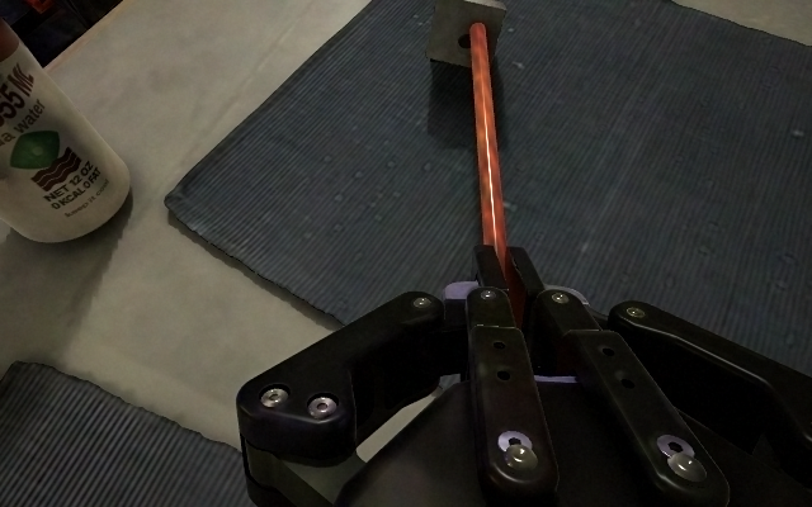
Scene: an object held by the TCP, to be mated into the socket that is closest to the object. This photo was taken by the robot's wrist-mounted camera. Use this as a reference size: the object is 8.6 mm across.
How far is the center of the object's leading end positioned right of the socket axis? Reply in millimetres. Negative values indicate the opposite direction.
5.8
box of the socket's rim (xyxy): [456, 34, 475, 55]
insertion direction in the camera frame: [0.13, -0.54, 0.83]
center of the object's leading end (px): [477, 29]

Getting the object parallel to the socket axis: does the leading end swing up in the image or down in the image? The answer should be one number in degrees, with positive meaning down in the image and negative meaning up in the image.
23
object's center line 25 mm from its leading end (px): [479, 56]
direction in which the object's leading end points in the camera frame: [0.04, -0.83, 0.55]

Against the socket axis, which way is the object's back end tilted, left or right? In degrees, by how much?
5° right

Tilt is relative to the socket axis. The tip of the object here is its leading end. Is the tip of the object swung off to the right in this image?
No.
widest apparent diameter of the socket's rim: 21 px
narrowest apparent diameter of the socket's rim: 19 px
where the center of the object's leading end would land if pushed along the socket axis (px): [477, 28]
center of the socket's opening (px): [466, 44]

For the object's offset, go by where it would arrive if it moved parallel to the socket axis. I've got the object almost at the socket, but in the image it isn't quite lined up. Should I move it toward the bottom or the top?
bottom

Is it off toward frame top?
Yes
